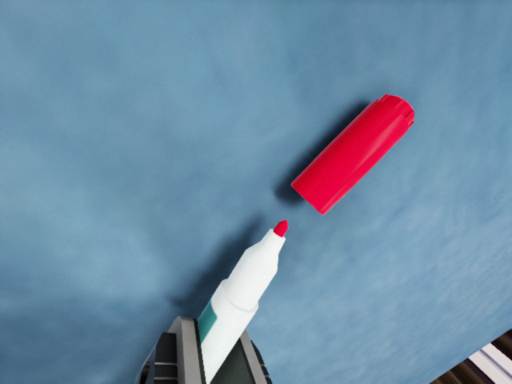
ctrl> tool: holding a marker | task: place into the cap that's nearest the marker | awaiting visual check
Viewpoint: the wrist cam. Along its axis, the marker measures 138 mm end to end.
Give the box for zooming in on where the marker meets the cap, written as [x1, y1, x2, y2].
[240, 170, 380, 310]
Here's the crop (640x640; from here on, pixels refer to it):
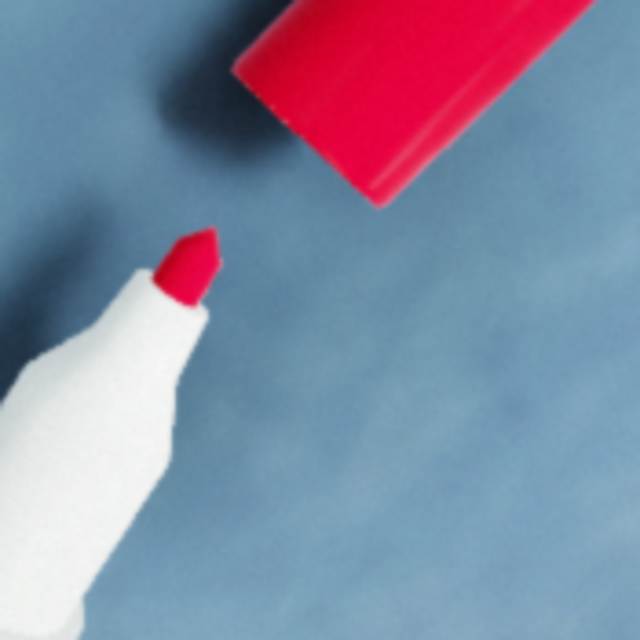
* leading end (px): [215, 226]
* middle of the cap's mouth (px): [303, 138]
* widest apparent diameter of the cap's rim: 174 px
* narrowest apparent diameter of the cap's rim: 2 px
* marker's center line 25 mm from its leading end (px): [56, 476]
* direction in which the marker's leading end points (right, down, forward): [0.52, -0.85, -0.09]
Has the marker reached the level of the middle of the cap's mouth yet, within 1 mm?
no
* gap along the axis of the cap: 1.00 cm
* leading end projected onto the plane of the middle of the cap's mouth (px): [303, 138]
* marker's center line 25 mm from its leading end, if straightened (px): [8, 433]
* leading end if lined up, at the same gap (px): [219, 222]
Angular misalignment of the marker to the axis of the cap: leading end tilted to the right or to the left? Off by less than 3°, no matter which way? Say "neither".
left
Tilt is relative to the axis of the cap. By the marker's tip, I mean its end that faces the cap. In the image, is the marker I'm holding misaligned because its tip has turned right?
No
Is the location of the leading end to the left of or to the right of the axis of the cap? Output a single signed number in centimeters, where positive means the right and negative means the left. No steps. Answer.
0.00
